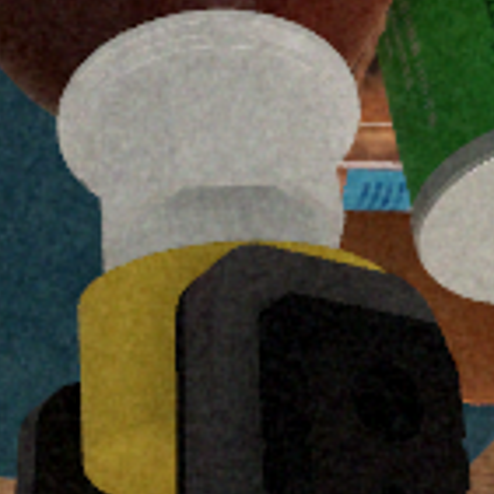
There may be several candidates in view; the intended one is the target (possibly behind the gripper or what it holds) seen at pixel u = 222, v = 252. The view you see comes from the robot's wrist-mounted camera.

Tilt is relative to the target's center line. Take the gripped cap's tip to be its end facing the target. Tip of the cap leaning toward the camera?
Yes
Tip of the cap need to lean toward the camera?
No
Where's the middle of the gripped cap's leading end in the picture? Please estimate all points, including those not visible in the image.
[235, 303]
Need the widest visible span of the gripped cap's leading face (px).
316 px
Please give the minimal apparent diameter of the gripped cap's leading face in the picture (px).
115 px
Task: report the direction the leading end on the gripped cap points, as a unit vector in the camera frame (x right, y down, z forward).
[-0.03, -0.91, 0.42]
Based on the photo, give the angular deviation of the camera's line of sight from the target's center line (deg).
54°
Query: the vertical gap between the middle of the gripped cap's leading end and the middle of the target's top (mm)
6.3 mm
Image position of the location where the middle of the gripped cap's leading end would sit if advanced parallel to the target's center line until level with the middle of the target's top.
[229, 251]
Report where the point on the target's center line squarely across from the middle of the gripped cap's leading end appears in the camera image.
[228, 303]
